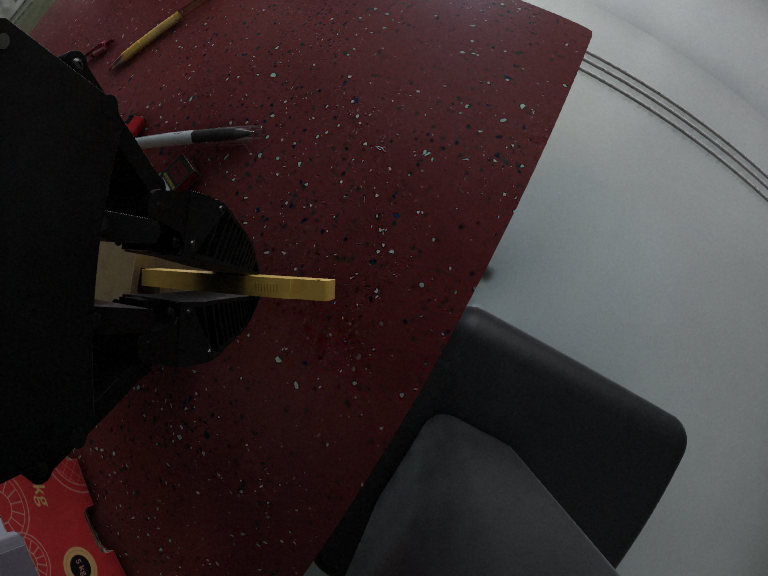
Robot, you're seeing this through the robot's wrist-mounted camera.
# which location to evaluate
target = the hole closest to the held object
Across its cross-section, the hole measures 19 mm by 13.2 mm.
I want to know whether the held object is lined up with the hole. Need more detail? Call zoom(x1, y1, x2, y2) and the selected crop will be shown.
zoom(90, 190, 240, 340)
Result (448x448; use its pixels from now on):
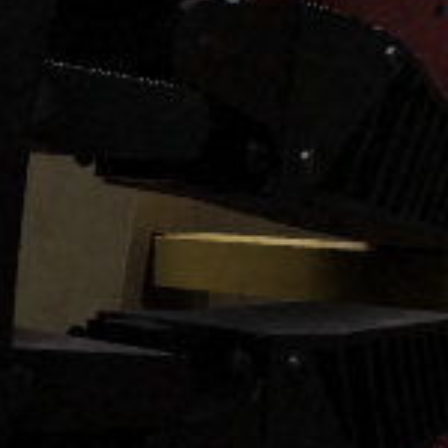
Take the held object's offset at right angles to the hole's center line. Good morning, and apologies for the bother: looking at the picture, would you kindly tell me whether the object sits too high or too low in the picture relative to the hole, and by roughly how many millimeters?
Too high, by 3.3 mm
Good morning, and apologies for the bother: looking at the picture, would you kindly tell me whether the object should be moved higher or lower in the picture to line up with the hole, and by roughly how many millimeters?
Lower, by 3.3 mm
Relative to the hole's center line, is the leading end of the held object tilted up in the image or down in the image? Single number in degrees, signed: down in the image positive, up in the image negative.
-1
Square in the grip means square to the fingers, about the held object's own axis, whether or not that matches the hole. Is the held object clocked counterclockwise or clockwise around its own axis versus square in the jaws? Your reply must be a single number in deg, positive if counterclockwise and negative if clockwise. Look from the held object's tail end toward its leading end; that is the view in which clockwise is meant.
+6
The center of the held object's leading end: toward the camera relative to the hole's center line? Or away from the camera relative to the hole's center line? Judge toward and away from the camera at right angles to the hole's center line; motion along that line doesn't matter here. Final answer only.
Toward
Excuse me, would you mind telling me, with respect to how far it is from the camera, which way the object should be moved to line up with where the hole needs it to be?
Farther from the camera
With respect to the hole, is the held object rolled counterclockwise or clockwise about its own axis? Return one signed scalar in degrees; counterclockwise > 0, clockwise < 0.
+14
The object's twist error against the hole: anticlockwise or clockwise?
The twist error is anticlockwise.
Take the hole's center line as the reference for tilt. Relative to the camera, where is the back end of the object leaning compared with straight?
Toward the camera
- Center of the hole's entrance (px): [179, 277]
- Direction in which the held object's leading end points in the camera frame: [-0.98, -0.07, 0.17]
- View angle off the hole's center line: 49°
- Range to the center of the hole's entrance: 22.6 cm
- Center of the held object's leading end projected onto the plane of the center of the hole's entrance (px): [167, 258]
